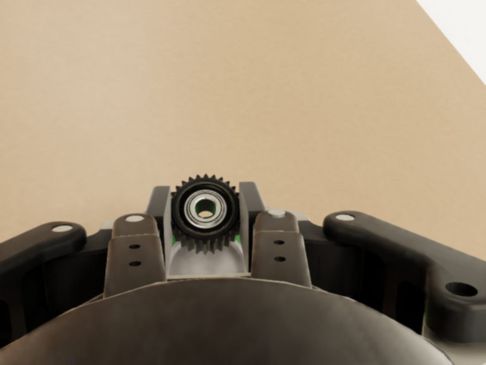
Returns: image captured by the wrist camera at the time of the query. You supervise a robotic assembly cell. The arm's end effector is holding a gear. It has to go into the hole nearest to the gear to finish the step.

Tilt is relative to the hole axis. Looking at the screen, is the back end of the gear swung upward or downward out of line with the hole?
upward

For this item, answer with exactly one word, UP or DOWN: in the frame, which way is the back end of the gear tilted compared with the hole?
UP

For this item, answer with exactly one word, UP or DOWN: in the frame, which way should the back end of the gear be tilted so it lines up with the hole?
DOWN

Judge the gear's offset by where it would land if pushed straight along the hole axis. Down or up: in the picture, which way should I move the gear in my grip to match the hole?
down

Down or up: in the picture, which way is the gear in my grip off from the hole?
up

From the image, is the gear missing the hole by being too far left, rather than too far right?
Yes
